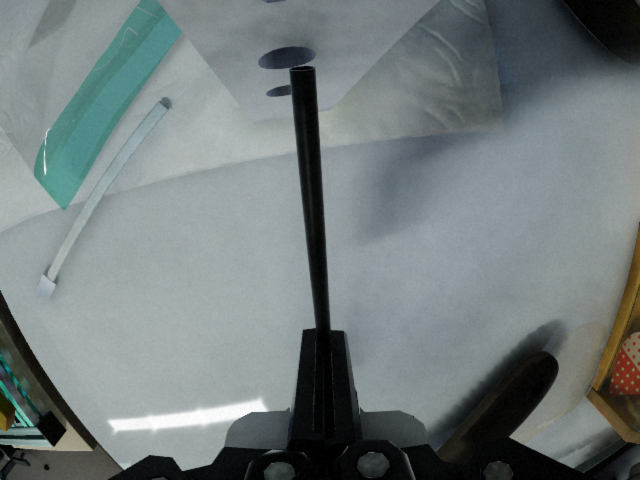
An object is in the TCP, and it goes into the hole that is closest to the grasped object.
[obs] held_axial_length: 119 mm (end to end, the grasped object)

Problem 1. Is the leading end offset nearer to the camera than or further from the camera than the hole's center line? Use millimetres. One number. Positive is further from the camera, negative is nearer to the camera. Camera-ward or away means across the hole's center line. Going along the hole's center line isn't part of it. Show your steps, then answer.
Leading end at (302, 68), hole at (287, 58)
Gap along the axis ≈ 1.7 mm
Pushed straight in, it lands at (300, 56)
Its miss has a component of 0.7 px further from the camera
Scale that way ≈ 2.18 px/mm
Offset = 0.7 / 2.18 = 0.3 mm
Answer: 0.3

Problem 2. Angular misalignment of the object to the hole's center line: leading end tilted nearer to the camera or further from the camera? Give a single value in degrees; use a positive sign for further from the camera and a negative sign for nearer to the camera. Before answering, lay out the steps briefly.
If it were straight, the object would be seen about 74° from end-on
It's seen about 98° from end-on
Its back end leans 98 - 74 = 24° further from the camera, so its leading end points nearer to the camera
Answer: -24

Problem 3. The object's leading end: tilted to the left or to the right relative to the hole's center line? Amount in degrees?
5° right

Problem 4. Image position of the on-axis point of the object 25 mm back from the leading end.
(314, 218)

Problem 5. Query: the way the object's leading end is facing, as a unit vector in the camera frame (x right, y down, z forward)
[-0.06, -0.78, -0.63]

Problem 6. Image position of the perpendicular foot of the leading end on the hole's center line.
(289, 69)

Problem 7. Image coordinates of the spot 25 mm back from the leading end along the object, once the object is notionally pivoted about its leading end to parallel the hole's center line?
(334, 244)

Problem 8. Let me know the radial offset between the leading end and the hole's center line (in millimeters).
1.8
